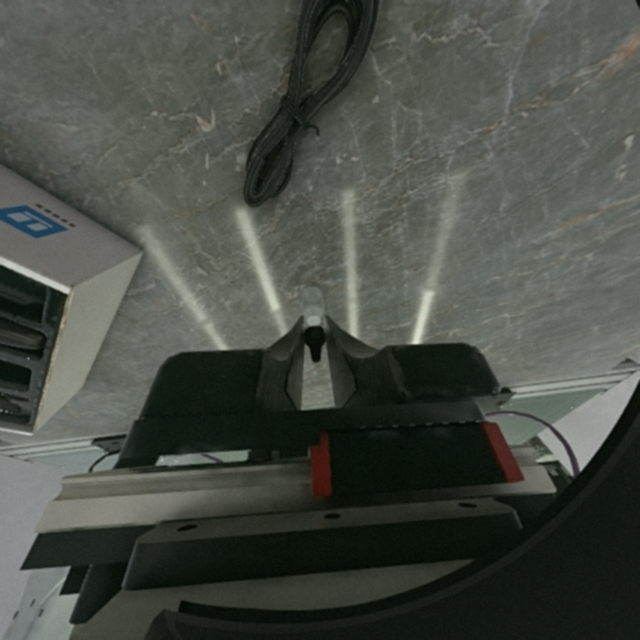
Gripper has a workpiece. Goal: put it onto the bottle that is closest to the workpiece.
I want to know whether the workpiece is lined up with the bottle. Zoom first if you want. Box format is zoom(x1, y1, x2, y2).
zoom(250, 300, 350, 400)
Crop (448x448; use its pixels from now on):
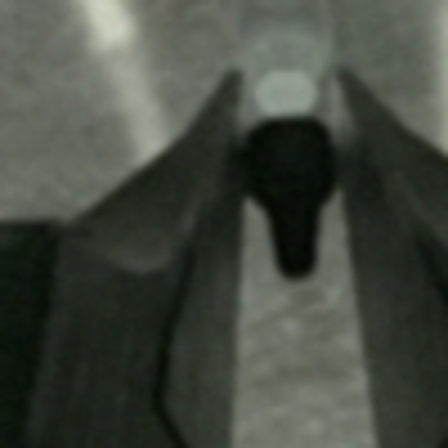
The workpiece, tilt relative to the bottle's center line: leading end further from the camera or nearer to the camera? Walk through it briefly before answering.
Leading end at (288, 135)
20 mm back along its center line: (295, 245)
If it were straight, that would be at (292, 222)
The difference has a component of 27.5 px further from the camera
At about 4.28 px/mm, that's 27.5 / 4.28 = 6.4 mm
Its back end leans asin(6.4 / 20) = 19° that way, so its leading end points nearer to the camera
Answer: Nearer
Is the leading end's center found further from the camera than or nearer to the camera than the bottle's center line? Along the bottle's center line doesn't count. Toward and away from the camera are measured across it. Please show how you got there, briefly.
Leading end at (288, 135), bottle at (285, 94)
Gap along the axis ≈ 16.4 mm
Pushed straight on, it lands at (285, 77)
Its miss has a component of 17.1 px nearer to the camera
Scale that way ≈ 4.14 px/mm
Offset = 17.1 / 4.14 = 4.1 mm
Answer: Nearer
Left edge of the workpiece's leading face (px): (244, 138)
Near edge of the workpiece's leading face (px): (287, 113)
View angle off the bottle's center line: 39 degrees
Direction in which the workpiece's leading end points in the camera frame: [-0.07, -0.84, 0.54]
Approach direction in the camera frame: [-0.06, -0.63, 0.78]
